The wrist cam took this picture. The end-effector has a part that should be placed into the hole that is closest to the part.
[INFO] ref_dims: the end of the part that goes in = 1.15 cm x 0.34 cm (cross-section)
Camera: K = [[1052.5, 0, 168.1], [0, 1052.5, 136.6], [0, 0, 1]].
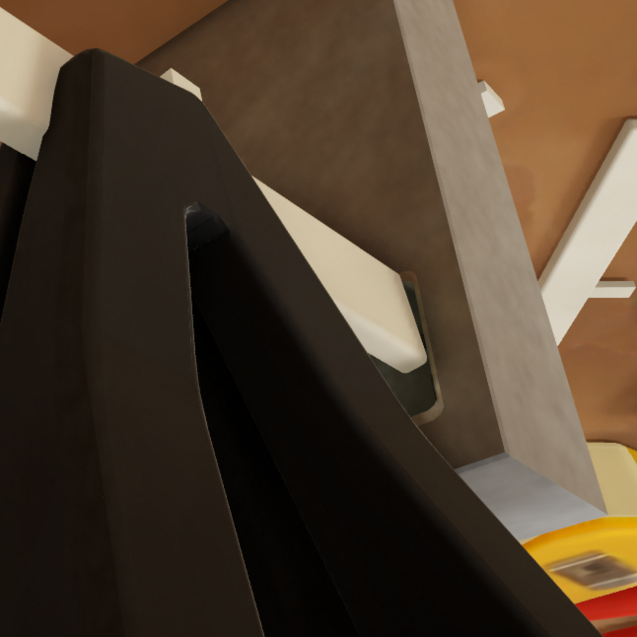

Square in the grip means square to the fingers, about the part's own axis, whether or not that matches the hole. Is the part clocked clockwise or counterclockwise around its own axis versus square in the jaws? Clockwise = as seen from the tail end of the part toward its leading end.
counterclockwise
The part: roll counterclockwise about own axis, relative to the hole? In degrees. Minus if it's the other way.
6
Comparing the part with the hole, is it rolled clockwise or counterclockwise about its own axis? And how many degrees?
counterclockwise, 6°
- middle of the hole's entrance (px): (396, 350)
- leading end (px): (403, 323)
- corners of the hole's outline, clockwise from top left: (357, 301), (411, 277), (439, 406), (379, 428)
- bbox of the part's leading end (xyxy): [376, 272, 432, 378]
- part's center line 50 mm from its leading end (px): (51, 104)
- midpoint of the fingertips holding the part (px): (111, 89)
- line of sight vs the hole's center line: 39°
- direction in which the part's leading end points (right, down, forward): [0.68, 0.45, 0.57]
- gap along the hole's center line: 1.0 mm
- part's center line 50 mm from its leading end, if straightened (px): (58, 93)
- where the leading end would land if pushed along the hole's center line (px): (408, 327)
